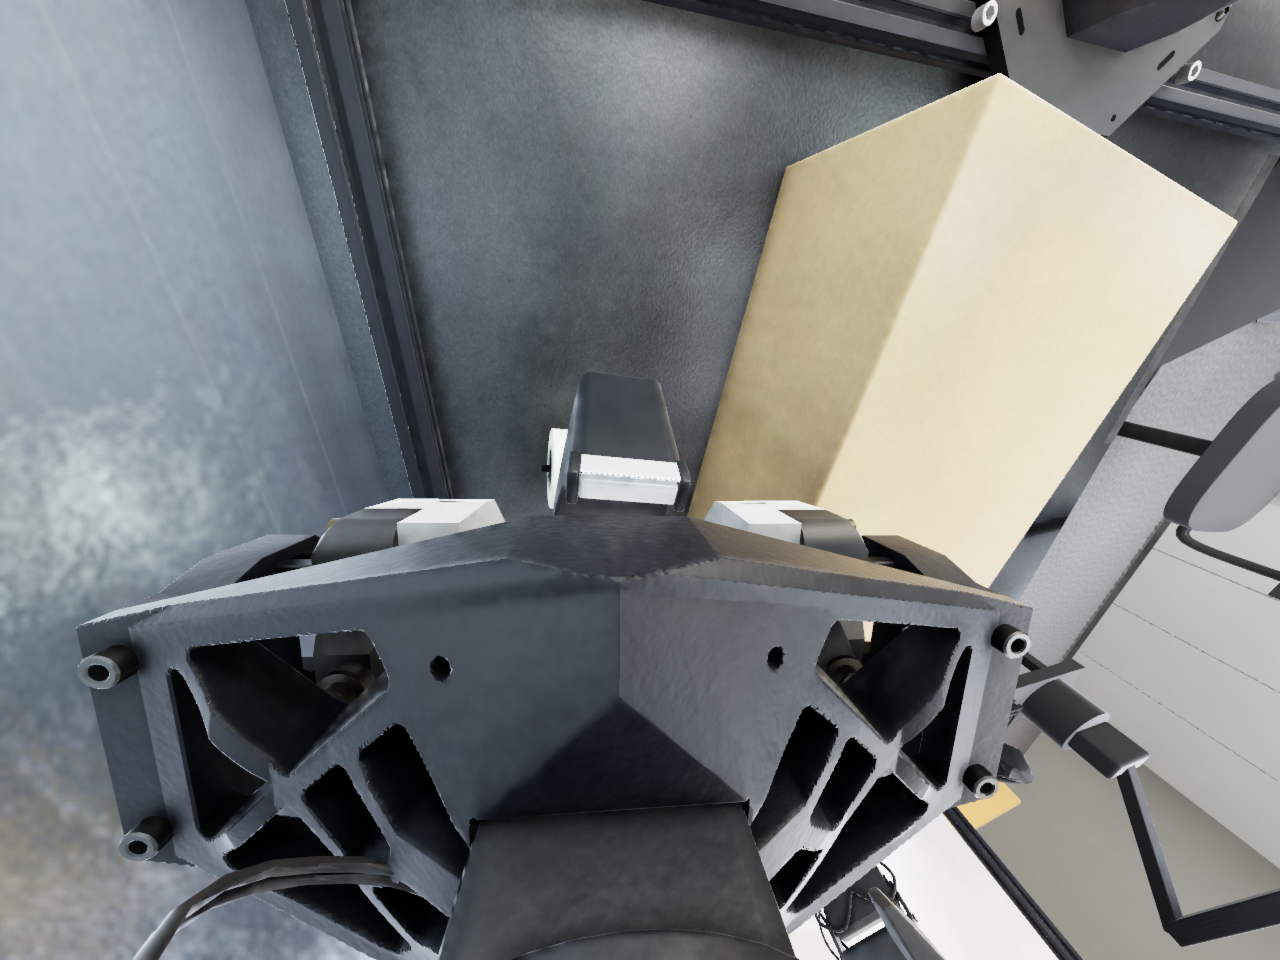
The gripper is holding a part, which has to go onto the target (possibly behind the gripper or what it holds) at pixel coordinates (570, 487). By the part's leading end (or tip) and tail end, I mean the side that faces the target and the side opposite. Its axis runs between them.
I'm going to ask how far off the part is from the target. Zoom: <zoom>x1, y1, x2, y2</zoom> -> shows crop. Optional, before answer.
<zoom>370, 300, 780, 710</zoom>
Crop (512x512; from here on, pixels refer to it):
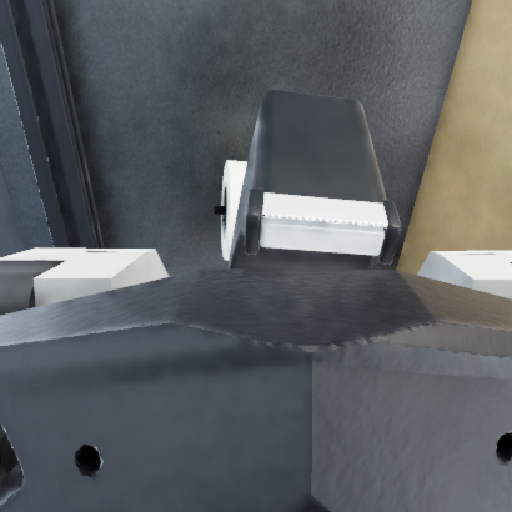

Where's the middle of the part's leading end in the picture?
(290, 273)

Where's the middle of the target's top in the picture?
(250, 233)

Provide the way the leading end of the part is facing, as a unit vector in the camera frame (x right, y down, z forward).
[-0.08, -0.60, 0.80]

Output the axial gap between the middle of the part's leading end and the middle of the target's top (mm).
38 mm

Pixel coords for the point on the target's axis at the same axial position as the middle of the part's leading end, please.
(260, 276)

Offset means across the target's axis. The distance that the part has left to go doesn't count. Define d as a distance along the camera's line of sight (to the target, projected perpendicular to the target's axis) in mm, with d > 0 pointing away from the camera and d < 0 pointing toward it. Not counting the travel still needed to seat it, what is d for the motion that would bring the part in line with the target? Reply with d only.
-3

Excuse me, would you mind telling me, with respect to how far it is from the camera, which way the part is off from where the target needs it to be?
Too far from the camera

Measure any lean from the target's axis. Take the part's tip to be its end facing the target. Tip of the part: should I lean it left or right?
Left.

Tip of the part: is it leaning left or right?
Right.

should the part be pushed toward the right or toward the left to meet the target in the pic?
toward the left

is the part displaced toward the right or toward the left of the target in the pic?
toward the right

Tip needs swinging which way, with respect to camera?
Away from the camera.

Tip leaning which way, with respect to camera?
Toward the camera.
